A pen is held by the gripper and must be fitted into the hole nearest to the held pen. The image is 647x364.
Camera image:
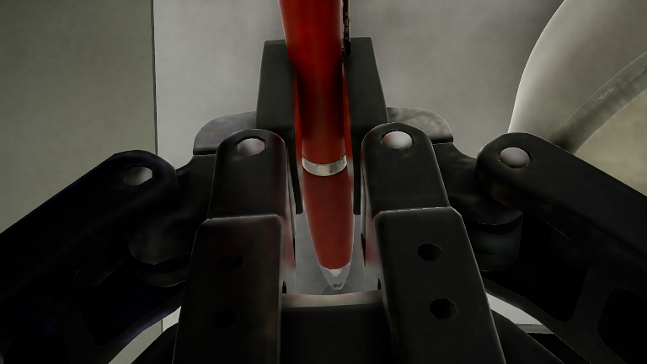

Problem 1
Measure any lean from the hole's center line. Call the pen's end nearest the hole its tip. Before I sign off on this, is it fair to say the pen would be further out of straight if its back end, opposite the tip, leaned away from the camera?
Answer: Yes
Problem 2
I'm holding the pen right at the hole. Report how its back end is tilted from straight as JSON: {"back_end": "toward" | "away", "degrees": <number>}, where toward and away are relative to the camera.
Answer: {"back_end": "away", "degrees": 6}
